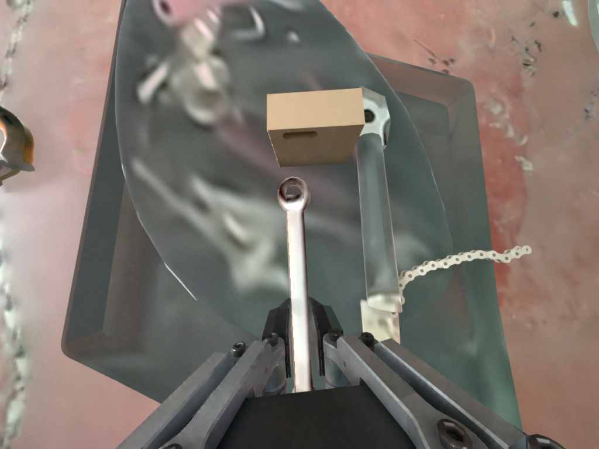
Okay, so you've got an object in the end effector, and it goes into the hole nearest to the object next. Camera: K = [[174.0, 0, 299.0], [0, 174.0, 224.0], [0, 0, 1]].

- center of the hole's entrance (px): (300, 135)
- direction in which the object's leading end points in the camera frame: [-0.05, -1.00, 0.01]
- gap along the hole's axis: 29.2 mm
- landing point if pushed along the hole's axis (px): (291, 143)
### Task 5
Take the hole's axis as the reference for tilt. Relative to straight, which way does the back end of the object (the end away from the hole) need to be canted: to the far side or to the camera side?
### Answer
Camera side
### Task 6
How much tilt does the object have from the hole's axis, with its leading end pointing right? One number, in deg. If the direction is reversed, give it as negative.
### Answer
-1.0
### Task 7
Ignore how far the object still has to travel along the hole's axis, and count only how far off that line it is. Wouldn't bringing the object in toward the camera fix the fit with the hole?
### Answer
Yes
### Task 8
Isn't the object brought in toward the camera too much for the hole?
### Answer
No
